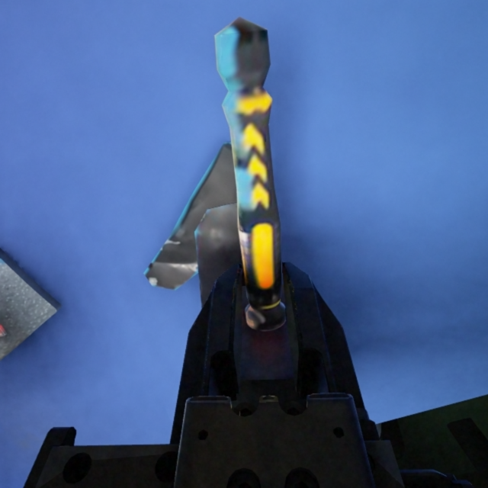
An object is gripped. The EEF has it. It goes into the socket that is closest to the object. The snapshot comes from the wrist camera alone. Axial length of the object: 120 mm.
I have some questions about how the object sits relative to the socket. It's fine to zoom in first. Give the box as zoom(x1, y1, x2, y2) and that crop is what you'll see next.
zoom(110, 190, 370, 450)
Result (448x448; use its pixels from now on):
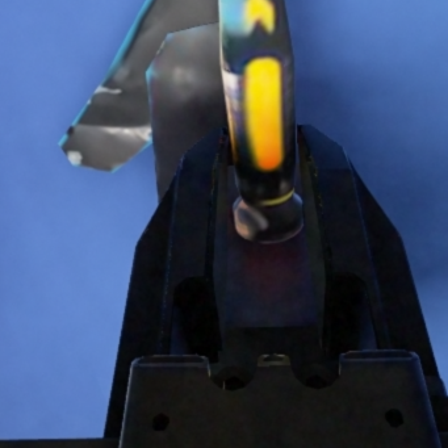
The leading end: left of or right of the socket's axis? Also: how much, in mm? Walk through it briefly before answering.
Leading end at (269,223), socket at (267,211)
Gap along the axis ≈ 6.8 mm
Pushed straight in, it lands at (270,240)
Its miss has a component of 1.2 px right
Scale that way ≈ 3.46 px/mm
Offset = 1.2 / 3.46 = 0.3 mm
=> right, 0.3 mm
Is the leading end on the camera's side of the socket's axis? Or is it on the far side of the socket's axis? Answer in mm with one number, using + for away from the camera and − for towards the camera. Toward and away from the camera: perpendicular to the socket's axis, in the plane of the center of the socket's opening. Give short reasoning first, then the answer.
Leading end at (269,223), socket at (267,211)
Gap along the axis ≈ 6.8 mm
Pushed straight in, it lands at (270,240)
Its miss has a component of 28.7 px towards the camera
Scale that way ≈ 2.67 px/mm
Offset = 28.7 / 2.67 = 10.7 mm
=> -10.7
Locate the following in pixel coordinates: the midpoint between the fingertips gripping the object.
(262,132)
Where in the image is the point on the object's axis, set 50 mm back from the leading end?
(256,73)
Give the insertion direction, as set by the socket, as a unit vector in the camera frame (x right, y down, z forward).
[0.08, 0.81, 0.58]
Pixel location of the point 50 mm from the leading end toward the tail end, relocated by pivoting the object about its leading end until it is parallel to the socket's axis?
(259,73)
